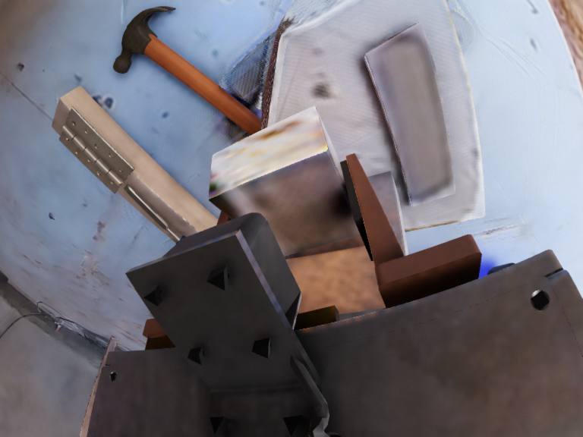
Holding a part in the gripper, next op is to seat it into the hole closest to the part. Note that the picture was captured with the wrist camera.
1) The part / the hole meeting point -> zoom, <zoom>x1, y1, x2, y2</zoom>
<zoom>210, 90, 420, 300</zoom>
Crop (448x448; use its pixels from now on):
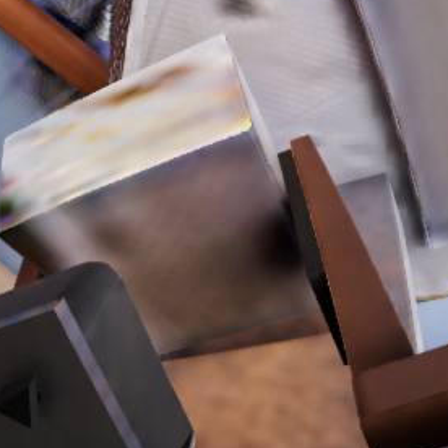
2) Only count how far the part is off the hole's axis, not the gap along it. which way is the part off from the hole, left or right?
left
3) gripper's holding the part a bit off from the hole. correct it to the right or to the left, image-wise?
to the right
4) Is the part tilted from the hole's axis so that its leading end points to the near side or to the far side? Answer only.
Far side
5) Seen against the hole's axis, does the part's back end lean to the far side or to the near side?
Near side
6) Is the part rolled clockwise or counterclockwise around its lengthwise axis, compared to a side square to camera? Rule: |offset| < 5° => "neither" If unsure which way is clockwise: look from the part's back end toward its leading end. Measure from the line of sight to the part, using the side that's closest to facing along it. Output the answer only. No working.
Clockwise
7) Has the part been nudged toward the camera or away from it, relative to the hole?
Away from it
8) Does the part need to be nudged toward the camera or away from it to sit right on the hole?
Toward it
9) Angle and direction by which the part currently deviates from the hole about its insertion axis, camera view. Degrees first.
9° counterclockwise
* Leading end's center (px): (229, 295)
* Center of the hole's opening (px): (247, 304)
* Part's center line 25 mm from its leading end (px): (194, 246)
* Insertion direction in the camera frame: [0.44, 0.70, 0.57]
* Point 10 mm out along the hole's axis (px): (233, 278)
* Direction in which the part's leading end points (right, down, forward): [0.40, 0.47, 0.79]
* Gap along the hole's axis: 5 mm
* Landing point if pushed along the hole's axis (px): (236, 306)
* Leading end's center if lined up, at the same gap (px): (241, 293)
